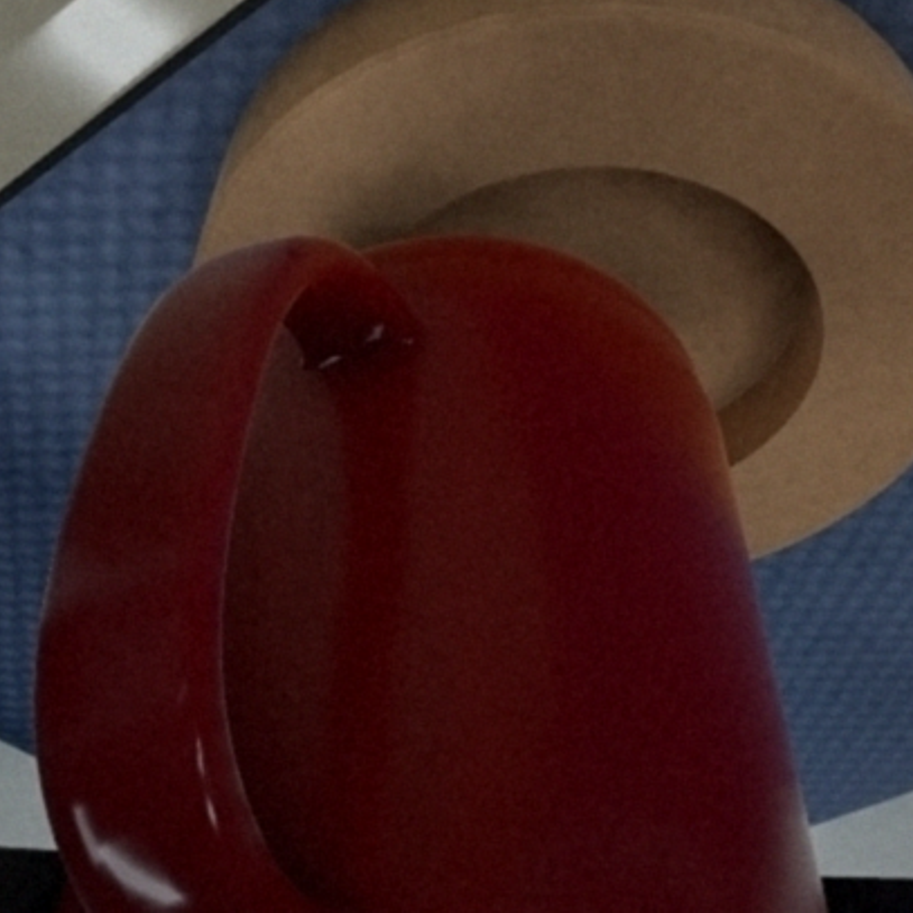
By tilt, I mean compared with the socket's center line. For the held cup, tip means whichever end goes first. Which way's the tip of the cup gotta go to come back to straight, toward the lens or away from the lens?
Toward
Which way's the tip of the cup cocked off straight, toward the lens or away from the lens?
Away
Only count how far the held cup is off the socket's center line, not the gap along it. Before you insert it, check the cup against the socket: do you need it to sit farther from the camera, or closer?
Farther
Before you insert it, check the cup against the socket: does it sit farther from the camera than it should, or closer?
Closer
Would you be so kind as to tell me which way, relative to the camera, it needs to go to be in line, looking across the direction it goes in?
Away from the camera
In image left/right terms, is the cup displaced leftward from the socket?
Yes
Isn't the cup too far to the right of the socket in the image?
No
